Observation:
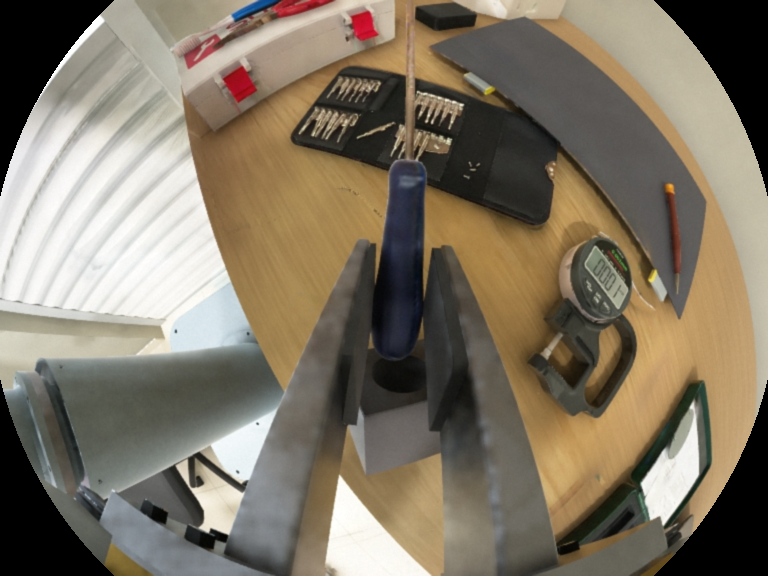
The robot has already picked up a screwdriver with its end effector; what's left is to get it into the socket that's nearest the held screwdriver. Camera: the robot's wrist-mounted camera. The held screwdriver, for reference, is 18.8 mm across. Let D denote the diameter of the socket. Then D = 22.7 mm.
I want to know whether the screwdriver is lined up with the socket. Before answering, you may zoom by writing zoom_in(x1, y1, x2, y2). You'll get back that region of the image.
zoom_in(290, 160, 580, 450)
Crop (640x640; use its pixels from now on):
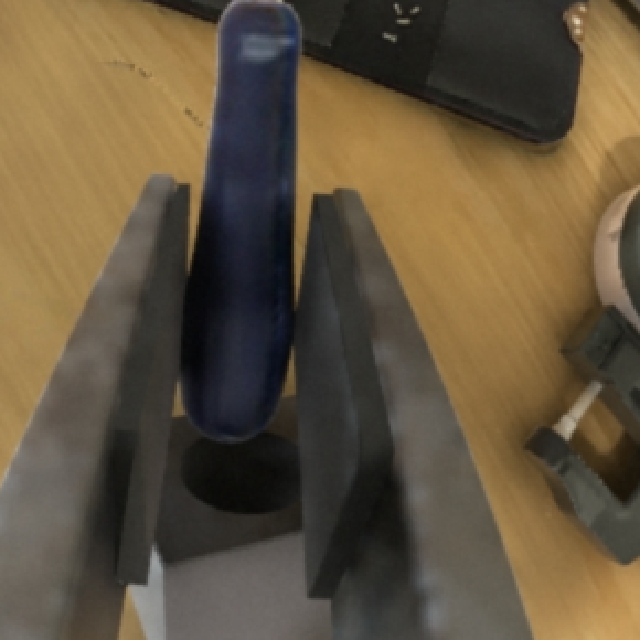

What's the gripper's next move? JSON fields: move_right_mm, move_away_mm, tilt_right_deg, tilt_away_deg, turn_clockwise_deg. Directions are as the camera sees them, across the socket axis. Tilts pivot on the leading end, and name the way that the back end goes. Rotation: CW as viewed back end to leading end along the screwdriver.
{"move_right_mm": 3.7, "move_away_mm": -6.5, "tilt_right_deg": -1, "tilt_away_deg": -6, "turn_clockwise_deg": 0}

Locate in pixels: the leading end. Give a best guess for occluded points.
(227, 430)

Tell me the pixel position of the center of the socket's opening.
(246, 468)

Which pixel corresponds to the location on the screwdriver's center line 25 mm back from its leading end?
(237, 295)

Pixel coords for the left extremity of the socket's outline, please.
(179, 463)

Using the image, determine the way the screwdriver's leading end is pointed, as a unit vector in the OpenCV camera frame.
[-0.05, 0.96, 0.28]

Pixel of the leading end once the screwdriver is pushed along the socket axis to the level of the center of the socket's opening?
(226, 443)

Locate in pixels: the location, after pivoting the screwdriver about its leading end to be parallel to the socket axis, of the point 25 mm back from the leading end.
(234, 301)
